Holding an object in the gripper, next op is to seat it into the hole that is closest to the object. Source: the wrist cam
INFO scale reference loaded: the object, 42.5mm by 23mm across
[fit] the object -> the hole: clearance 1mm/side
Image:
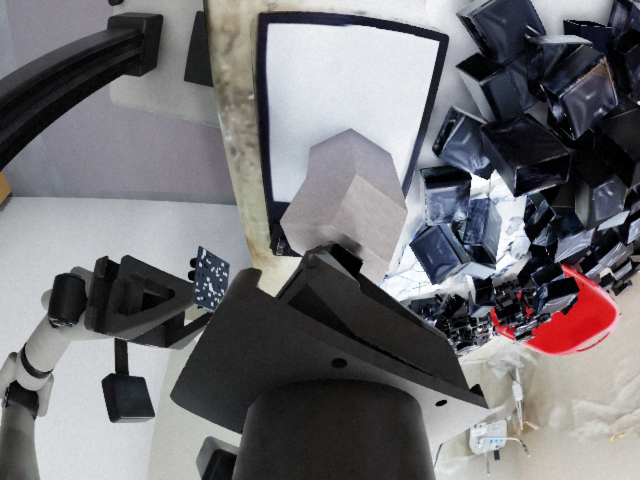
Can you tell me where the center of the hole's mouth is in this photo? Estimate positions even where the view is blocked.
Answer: (333, 256)

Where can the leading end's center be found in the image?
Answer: (333, 255)

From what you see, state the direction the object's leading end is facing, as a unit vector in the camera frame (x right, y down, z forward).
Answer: [0.43, -0.82, 0.37]

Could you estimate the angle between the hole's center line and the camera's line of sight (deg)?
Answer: 70.7°

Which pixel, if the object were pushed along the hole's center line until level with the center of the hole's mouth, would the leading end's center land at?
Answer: (333, 254)

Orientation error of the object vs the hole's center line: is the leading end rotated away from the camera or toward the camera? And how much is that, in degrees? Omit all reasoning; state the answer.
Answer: Away, 0.9°

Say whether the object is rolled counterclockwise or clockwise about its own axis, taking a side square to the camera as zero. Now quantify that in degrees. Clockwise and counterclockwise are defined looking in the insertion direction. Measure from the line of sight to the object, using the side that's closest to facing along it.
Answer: Clockwise, 24.9°

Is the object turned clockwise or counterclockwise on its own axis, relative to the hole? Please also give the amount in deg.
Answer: Clockwise, 6.9°

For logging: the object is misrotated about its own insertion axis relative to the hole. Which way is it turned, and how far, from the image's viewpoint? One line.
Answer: clockwise 6.9 degrees

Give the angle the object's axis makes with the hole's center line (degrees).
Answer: 1.2°
